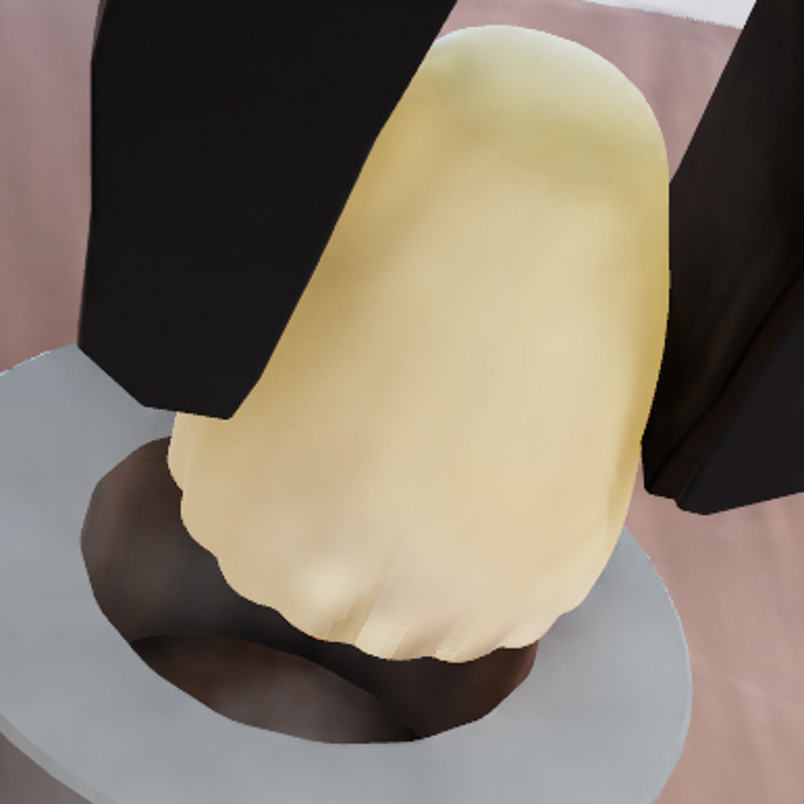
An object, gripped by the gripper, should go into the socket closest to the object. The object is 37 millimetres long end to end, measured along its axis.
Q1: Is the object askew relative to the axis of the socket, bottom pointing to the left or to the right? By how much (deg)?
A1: 2° left
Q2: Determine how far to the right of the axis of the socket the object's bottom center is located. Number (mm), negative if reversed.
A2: 2.7
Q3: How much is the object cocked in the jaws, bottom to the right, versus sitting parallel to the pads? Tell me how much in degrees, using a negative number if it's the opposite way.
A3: 1
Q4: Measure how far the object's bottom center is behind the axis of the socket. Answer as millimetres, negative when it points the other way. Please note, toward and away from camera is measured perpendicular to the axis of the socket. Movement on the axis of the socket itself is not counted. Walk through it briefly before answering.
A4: Bottom at (383, 509), socket at (318, 578)
Gap along the axis ≈ 4.1 mm
Pushed straight in, it lands at (368, 551)
Its miss has a component of 42.4 px away from the viewer
Scale that way ≈ 8.93 px/mm
Offset = 42.4 / 8.93 = 4.7 mm
Answer: 4.7
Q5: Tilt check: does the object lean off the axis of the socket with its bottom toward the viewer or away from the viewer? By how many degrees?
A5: 4° away
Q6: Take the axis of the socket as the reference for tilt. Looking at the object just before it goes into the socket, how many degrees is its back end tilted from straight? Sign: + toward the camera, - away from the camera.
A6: +4°
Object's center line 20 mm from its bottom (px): (473, 295)
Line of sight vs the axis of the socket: 50°
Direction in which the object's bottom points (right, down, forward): [-0.35, 0.61, 0.72]
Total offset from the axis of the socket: 5.5 mm
